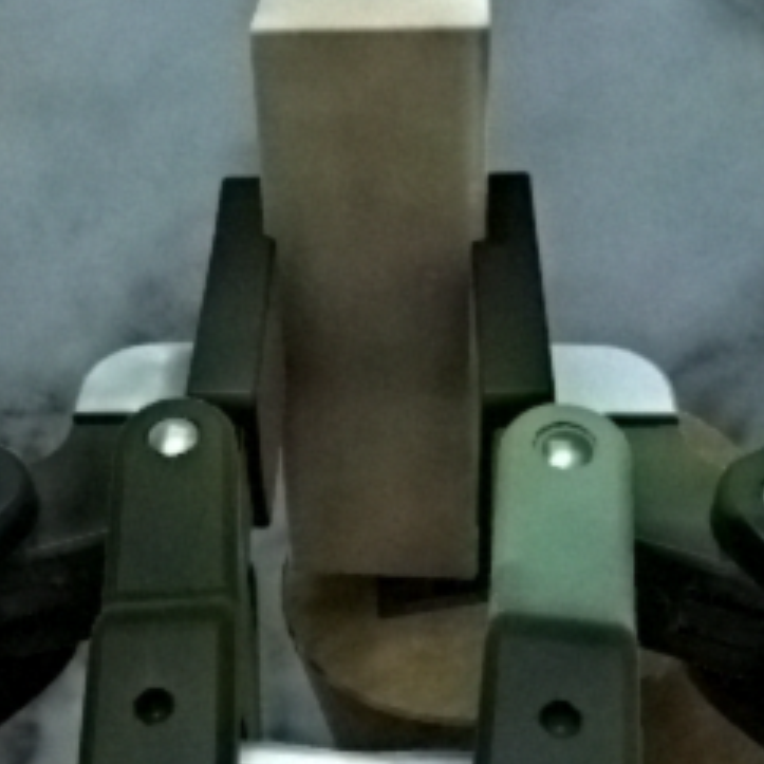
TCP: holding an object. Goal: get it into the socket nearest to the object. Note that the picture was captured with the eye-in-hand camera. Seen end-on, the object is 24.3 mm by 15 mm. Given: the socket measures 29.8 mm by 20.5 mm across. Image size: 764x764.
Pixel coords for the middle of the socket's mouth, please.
[510, 533]
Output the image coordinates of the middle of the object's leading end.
[385, 537]
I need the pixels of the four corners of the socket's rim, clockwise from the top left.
[404, 504], [613, 466], [632, 565], [402, 603]
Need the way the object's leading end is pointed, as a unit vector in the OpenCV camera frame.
[0.08, 0.84, 0.54]
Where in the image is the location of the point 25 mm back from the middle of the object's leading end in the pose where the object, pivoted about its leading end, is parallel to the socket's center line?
[331, 388]
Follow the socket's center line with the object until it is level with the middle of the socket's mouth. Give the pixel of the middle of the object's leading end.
[396, 569]
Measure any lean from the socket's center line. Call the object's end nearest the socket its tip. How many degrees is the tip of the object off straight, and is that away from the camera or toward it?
6°, away from the camera
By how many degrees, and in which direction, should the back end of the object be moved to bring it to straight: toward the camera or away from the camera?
6°, away from the camera
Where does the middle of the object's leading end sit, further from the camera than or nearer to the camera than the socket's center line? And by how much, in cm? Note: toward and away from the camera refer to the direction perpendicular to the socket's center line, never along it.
0.03 cm nearer
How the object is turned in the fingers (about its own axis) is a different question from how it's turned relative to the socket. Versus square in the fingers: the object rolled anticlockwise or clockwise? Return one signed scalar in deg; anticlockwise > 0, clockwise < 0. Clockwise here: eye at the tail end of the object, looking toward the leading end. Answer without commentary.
-2
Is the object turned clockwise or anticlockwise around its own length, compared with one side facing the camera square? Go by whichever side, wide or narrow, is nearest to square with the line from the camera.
clockwise
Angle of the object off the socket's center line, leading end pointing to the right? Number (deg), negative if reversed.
-14
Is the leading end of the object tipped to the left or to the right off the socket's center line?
left
